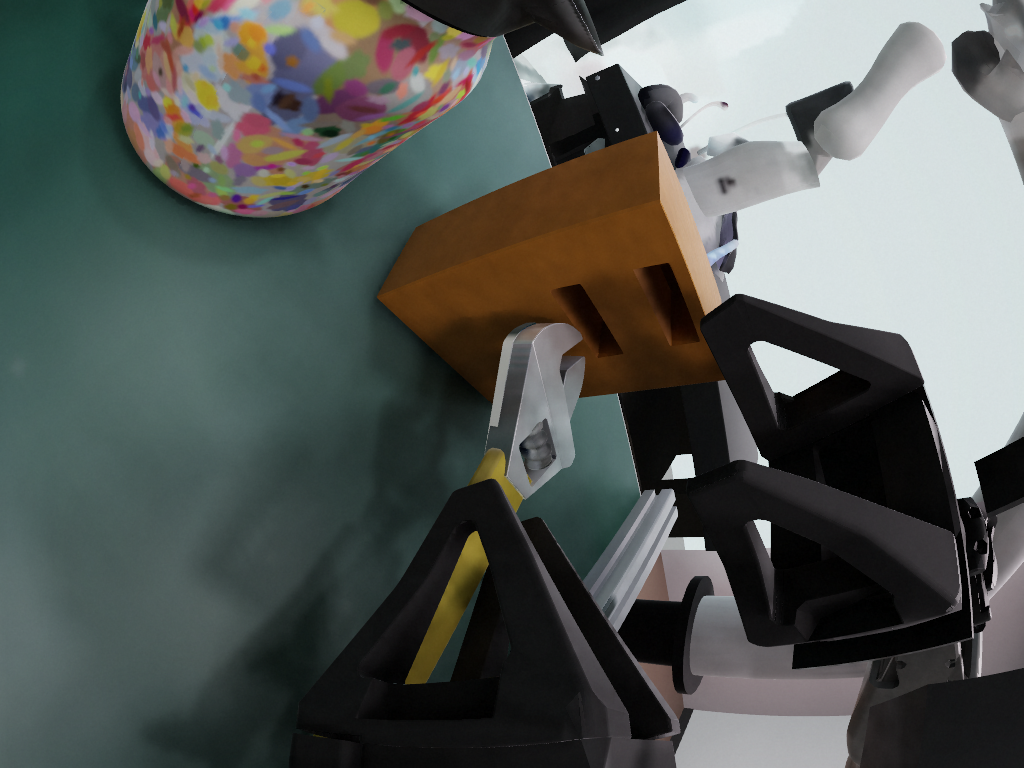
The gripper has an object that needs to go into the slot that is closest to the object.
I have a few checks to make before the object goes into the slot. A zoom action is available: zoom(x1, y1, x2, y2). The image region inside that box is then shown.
zoom(400, 230, 690, 520)
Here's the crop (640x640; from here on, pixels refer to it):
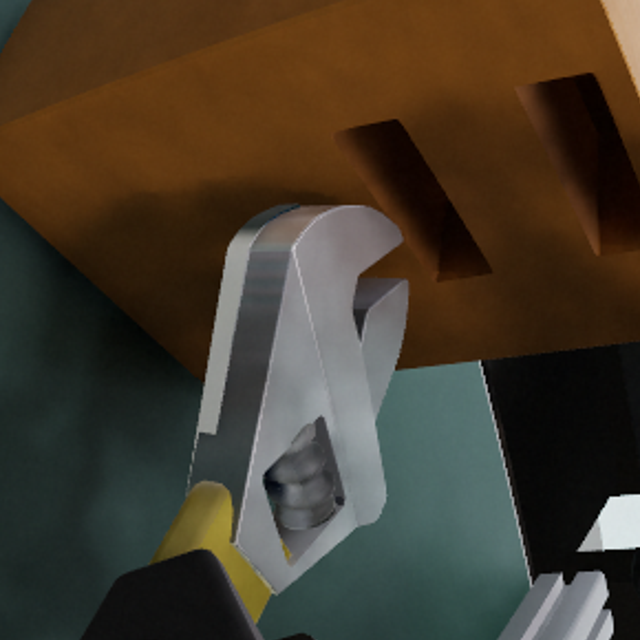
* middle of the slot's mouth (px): (417, 207)
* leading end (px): (375, 226)
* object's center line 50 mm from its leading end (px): (249, 459)
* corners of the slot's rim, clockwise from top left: (328, 133), (396, 116), (495, 273), (434, 283)
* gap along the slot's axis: 2.3 mm
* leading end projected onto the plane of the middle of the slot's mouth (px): (377, 216)
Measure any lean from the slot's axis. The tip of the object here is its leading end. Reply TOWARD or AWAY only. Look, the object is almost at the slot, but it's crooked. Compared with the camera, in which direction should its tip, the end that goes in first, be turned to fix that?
TOWARD
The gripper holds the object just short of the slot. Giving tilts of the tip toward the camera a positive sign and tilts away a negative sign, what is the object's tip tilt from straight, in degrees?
-3°
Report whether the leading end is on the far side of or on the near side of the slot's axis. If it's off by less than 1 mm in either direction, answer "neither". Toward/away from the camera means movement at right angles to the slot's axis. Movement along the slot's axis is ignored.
far side
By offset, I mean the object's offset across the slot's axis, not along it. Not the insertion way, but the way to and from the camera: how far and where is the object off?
4.4 mm too far from the camera
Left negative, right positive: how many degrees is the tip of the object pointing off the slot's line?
13°
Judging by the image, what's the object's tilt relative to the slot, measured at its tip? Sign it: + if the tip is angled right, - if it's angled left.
13°
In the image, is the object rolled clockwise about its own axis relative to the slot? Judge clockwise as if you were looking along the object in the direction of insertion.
yes
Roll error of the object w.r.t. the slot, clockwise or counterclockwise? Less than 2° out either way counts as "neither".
clockwise
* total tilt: 13°
